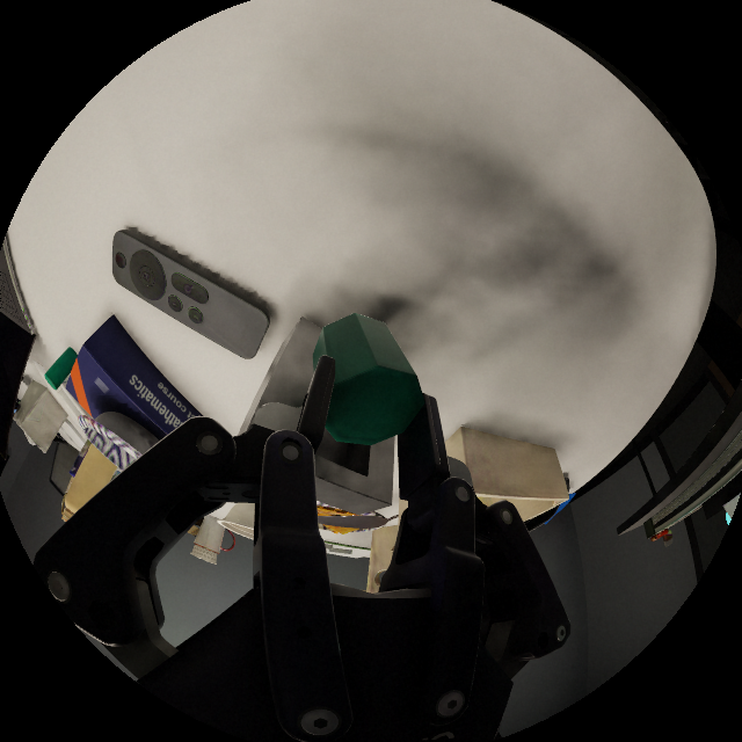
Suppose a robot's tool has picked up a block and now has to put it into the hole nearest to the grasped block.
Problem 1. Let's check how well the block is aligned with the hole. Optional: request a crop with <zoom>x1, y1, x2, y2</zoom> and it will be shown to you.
<zoom>240, 280, 480, 520</zoom>
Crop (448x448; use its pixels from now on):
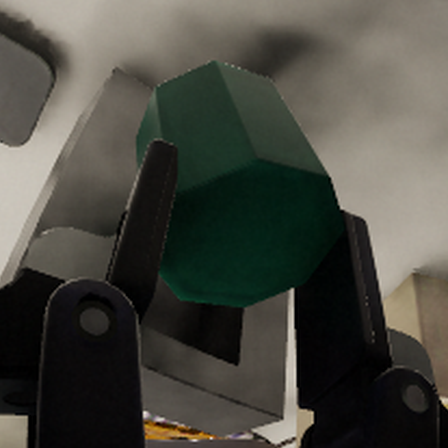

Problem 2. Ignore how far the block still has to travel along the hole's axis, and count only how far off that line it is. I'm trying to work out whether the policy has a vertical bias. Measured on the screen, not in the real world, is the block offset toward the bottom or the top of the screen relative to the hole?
Top

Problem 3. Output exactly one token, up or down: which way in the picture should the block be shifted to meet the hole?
down

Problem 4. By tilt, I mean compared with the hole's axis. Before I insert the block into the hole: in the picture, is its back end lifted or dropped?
Lifted

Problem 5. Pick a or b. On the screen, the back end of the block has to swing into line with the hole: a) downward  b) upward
a

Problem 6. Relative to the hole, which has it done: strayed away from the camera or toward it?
toward

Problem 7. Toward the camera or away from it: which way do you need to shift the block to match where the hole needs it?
Away

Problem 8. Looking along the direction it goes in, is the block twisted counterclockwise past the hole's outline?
Yes.

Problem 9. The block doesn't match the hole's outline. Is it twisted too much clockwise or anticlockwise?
anticlockwise

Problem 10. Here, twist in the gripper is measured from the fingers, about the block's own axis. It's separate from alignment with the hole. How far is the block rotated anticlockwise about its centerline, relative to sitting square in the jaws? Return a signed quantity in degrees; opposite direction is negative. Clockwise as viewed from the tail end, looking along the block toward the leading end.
13
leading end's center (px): (199,239)
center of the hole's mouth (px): (189,271)
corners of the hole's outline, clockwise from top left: (145,180), (250,243), (238,367), (106,307)
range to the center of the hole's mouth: 13.2 cm
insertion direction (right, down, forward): [-0.64, 0.53, 0.56]
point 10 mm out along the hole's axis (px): (211,255)
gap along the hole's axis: 12.8 mm
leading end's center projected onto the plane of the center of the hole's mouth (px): (170,261)
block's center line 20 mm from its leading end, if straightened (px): (253,198)
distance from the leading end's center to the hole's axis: 6.0 mm
